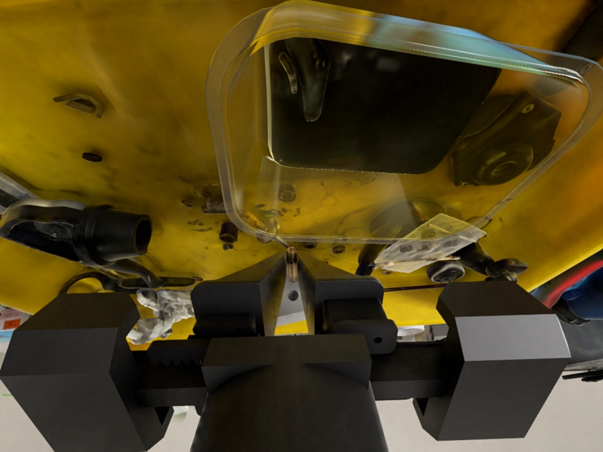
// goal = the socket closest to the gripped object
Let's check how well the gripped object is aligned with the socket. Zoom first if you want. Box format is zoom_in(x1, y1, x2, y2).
zoom_in(230, 230, 330, 330)
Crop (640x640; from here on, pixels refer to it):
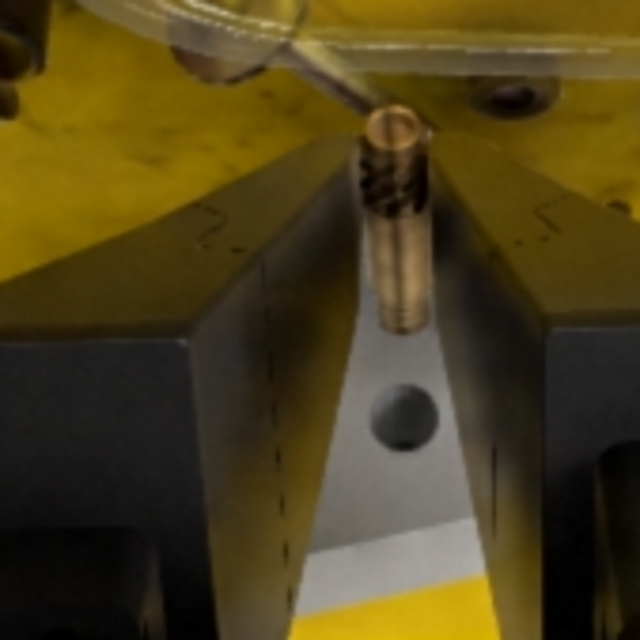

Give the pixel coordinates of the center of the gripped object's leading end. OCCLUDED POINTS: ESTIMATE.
(403, 311)

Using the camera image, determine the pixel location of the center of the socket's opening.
(403, 417)

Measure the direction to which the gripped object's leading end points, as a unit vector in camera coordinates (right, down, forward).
[0.01, 0.72, 0.69]

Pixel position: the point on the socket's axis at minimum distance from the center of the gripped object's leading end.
(404, 376)

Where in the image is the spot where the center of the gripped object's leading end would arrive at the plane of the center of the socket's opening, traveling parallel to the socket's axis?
(403, 355)

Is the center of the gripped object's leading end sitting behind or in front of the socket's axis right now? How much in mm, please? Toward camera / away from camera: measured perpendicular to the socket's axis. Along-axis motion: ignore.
8 mm behind

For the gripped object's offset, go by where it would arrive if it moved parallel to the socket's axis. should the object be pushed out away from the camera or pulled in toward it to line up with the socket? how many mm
pulled in toward the camera, 8 mm

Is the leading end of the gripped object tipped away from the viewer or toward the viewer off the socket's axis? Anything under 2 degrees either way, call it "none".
Toward

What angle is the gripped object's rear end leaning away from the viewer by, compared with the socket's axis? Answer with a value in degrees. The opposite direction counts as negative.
+11

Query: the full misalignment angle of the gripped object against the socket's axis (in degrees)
11
